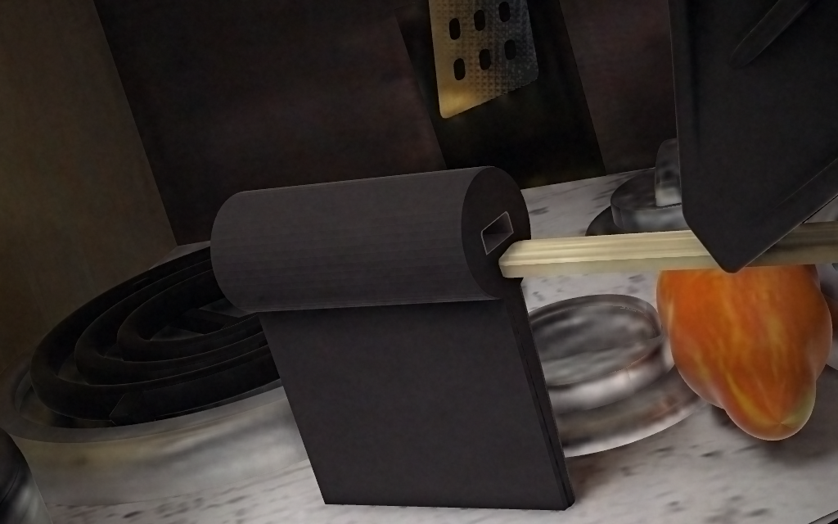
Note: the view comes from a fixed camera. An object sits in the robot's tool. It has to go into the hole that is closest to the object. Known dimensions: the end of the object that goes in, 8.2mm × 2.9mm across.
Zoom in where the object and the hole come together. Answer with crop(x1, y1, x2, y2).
crop(440, 150, 620, 330)
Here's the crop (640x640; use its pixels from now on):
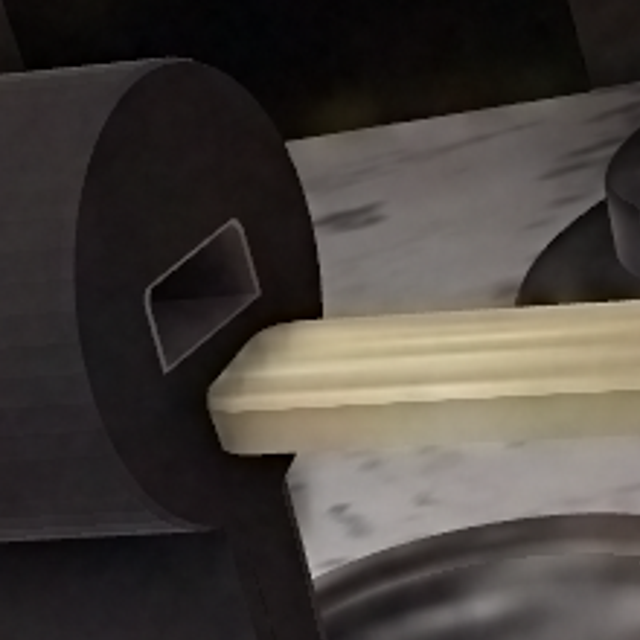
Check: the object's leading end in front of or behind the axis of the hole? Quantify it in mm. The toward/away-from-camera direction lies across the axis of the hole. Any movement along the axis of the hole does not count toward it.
Behind, 1.8 mm
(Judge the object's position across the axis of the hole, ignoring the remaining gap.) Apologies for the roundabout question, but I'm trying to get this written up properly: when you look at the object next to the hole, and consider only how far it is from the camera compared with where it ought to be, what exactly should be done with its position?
Move it closer to the camera
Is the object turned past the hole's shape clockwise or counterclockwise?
counterclockwise
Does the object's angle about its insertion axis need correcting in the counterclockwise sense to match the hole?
No.
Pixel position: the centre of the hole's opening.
[202, 293]
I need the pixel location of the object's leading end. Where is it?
[240, 386]
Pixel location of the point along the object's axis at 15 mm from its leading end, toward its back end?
[508, 372]
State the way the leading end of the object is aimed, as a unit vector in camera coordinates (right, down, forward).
[-0.81, 0.05, 0.58]
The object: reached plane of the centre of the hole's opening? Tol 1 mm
Yes
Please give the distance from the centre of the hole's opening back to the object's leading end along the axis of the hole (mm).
0.7 mm
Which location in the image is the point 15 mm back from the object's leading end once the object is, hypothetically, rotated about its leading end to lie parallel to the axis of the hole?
[510, 368]
